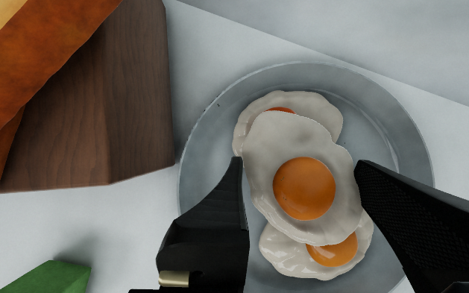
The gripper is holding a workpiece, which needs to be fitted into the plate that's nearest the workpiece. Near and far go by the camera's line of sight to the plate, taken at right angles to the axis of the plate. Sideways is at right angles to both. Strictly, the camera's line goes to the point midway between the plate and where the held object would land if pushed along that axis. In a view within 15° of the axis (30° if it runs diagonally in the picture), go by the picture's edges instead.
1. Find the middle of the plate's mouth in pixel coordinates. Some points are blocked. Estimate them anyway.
(308, 189)

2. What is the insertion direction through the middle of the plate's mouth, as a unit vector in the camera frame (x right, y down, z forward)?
[-0.03, 0.03, 1.00]

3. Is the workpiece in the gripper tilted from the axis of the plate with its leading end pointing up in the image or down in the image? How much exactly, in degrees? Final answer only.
6° down

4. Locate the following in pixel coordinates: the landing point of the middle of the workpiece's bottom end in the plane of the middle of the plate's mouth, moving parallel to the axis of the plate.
(297, 174)

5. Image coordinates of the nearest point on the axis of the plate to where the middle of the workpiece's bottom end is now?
(312, 191)

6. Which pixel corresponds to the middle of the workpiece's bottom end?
(300, 175)

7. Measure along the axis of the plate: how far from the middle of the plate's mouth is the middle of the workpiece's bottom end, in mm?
5.0 mm

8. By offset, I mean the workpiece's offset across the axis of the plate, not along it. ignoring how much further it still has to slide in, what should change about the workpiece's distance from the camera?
make it farther

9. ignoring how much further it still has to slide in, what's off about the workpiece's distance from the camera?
it's too close
